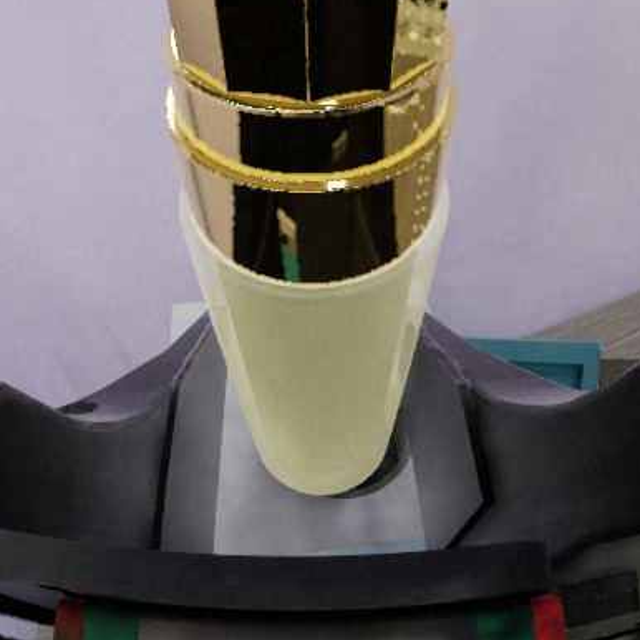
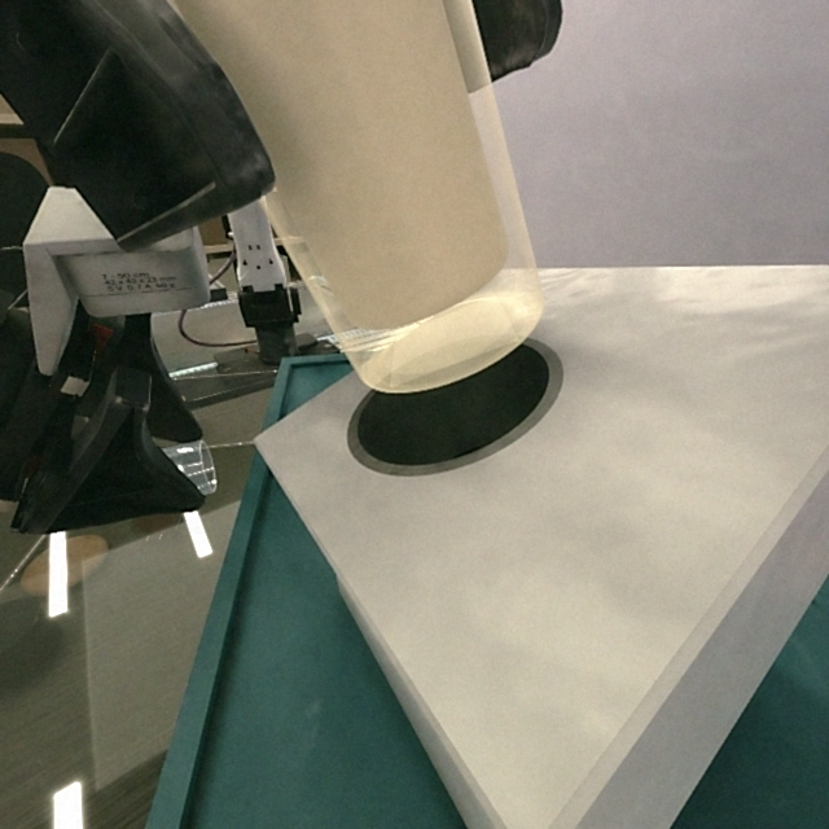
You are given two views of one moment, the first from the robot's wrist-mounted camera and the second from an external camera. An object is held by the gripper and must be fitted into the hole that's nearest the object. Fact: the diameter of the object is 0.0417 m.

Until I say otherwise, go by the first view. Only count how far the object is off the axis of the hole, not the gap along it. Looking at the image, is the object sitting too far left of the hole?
Yes

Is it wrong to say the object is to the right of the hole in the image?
Yes

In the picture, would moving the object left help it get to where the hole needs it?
No

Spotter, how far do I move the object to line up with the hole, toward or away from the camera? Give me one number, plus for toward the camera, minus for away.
-4.2 mm

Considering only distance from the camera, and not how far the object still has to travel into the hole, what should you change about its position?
Move it farther from the camera

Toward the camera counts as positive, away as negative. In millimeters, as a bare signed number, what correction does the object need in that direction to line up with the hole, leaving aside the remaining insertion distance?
-4.2
